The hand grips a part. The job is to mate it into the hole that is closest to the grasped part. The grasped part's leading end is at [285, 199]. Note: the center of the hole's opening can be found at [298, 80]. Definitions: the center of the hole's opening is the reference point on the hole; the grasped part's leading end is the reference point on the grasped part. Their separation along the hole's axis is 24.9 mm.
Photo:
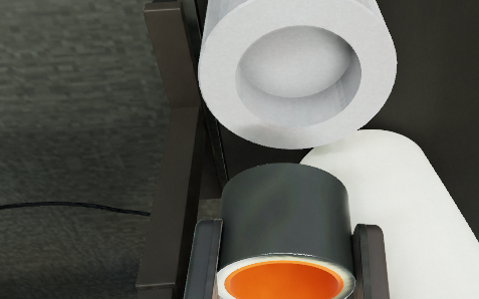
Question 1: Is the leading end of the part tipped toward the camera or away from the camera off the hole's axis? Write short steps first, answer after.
Leading end at [285, 199]
20 mm back along its center line: [284, 266]
If it were straight, that would be at [289, 262]
The difference has a component of 4.3 px away from the camera
At about 2.1 px/mm, that's 4.3 / 2.1 = 2.0 mm
Its tail end leans asin(2.0 / 20) = 6° that way, so its leading end points toward the camera
Final answer: toward
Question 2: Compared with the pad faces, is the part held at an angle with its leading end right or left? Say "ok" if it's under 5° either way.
ok
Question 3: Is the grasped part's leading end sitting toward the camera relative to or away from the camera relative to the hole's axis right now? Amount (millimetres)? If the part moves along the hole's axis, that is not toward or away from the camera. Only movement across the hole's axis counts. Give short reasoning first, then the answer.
Leading end at [285, 199], hole at [298, 80]
Gap along the axis ≈ 24.9 mm
Pushed straight in, it lands at [281, 138]
Its miss has a component of 56.1 px away from the camera
Scale that way ≈ 2.44 px/mm
Offset = 56.1 / 2.44 = 23.0 mm
Final answer: 23.0 mm away
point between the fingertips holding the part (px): [285, 233]
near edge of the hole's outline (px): [294, 25]
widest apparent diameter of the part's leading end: 127 px
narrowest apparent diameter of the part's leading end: 68 px
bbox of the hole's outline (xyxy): [234, 25, 361, 127]
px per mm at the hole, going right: 3.4
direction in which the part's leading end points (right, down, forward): [-0.01, -0.74, 0.67]
